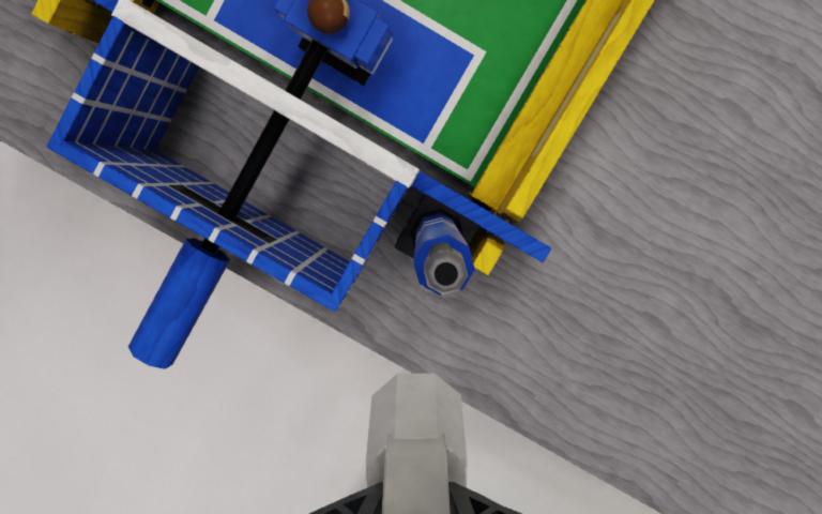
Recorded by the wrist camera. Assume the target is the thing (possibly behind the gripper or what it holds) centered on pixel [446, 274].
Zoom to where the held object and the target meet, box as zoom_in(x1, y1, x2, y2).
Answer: zoom_in(120, 54, 580, 514)
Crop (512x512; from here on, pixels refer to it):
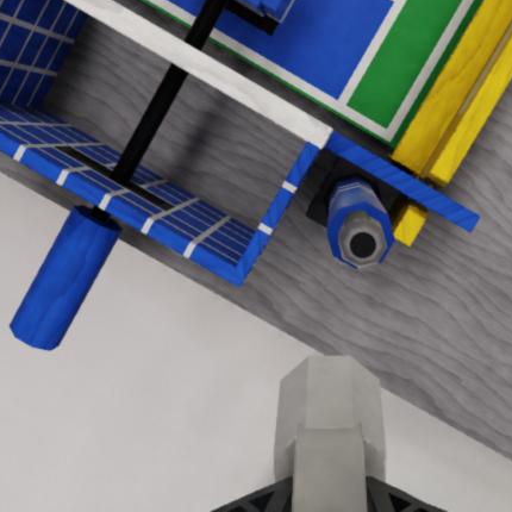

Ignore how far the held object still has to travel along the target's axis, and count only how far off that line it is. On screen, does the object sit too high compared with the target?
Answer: No

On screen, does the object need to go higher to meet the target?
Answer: Yes

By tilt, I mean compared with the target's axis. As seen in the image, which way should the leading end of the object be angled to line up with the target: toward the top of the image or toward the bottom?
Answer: bottom

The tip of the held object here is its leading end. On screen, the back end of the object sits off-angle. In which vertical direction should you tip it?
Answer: Up

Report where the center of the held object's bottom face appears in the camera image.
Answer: (330, 395)

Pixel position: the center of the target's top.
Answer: (362, 245)

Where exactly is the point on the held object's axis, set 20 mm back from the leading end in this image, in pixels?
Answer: (330, 483)

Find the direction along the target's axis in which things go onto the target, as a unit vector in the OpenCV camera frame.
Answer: [0.02, -0.11, 0.99]

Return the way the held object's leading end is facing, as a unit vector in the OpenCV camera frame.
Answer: [0.01, -0.43, 0.90]

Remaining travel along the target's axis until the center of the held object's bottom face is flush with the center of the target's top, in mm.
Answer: Can't tell exactly when looking along the axis: probably 0 to 12 mm. A look from the side would help.

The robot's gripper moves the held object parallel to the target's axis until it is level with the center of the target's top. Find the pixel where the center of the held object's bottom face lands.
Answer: (330, 379)

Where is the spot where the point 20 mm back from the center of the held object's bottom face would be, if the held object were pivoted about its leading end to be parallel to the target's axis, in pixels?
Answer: (328, 442)
